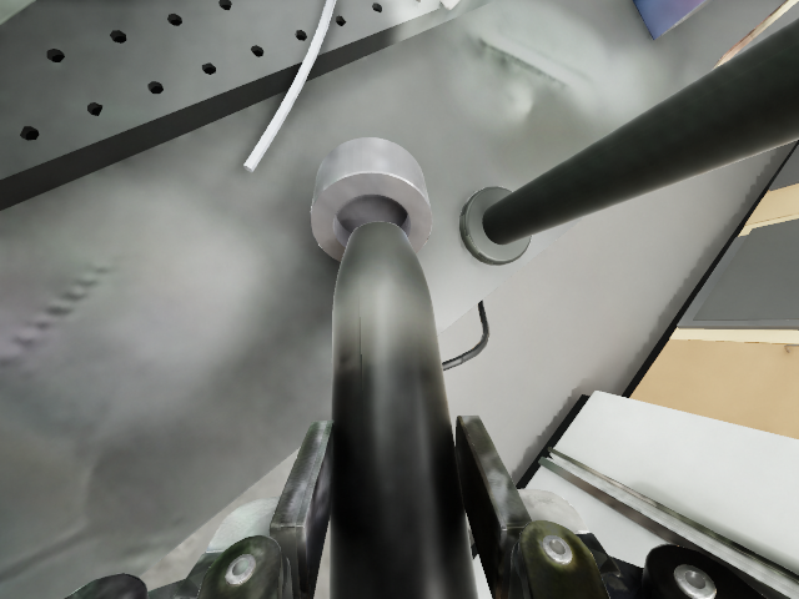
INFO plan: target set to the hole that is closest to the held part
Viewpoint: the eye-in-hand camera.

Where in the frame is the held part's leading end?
[377, 238]
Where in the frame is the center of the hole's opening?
[372, 228]
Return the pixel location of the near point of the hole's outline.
[370, 194]
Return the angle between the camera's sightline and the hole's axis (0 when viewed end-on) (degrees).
39.4
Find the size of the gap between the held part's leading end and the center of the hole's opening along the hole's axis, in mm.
2.7
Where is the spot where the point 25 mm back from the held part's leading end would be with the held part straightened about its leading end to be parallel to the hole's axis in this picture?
[380, 281]
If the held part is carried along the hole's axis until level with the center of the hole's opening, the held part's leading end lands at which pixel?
[377, 234]
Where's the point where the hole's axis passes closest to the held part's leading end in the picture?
[372, 232]
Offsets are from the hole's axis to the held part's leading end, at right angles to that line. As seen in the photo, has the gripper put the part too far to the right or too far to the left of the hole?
It has put it too far to the right.
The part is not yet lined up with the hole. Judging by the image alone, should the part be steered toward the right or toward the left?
Toward the left
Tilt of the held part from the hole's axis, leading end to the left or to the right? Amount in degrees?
1.1° left
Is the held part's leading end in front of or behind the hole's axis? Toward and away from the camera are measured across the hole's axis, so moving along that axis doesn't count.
Behind
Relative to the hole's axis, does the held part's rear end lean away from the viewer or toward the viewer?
Away
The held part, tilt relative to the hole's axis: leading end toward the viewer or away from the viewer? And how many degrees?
11.1° toward
